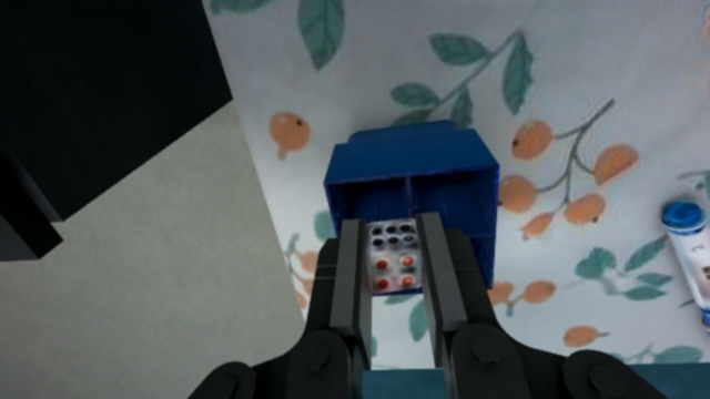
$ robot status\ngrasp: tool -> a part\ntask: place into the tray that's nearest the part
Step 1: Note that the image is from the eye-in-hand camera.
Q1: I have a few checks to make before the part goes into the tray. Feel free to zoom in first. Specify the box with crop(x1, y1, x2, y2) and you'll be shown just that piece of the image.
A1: crop(300, 90, 540, 330)
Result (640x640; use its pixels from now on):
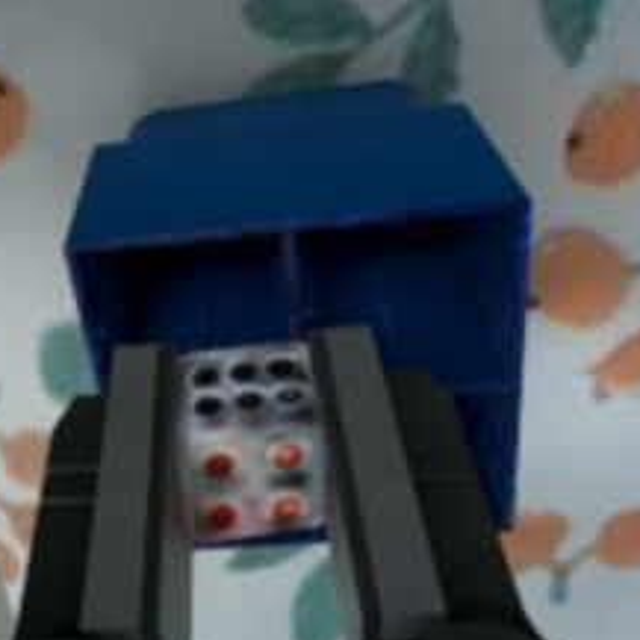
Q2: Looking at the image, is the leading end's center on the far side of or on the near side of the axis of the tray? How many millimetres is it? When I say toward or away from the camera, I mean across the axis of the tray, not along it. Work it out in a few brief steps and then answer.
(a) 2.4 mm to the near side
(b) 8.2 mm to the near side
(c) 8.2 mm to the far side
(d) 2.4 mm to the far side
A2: Leading end at (246, 396), tray at (192, 329)
Gap along the axis ≈ 17.8 mm
Pushed straight in, it lands at (242, 316)
Its miss has a component of 13.8 px to the near side
Scale that way ≈ 5.8 px/mm
Offset = 13.8 / 5.8 = 2.4 mm
Final answer: a
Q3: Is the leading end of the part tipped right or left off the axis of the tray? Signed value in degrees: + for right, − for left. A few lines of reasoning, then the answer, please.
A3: Leading end at (246, 396)
10 mm back along its center line: (249, 452)
If it were straight, that would be at (248, 451)
The difference has a component of 0.6 px right
At about 8.79 px/mm, that's 0.6 / 8.79 = 0.1 mm
Its tail end leans asin(0.1 / 10) = 1° that way, so its leading end points left
Final answer: -1
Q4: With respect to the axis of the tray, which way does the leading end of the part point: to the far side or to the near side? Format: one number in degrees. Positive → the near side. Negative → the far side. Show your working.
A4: Leading end at (246, 396)
10 mm back along its center line: (249, 452)
If it were straight, that would be at (248, 451)
The difference has a component of 0.4 px to the far side
At about 6.53 px/mm, that's 0.4 / 6.53 = 0.1 mm
Its tail end leans asin(0.1 / 10) = 1° that way, so its leading end points to the near side
Final answer: 1
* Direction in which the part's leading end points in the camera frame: [0.06, -0.54, 0.84]
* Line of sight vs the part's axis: 40°
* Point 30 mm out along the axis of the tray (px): (186, 479)
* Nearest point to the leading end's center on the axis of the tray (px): (189, 410)
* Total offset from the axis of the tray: 7.5 mm
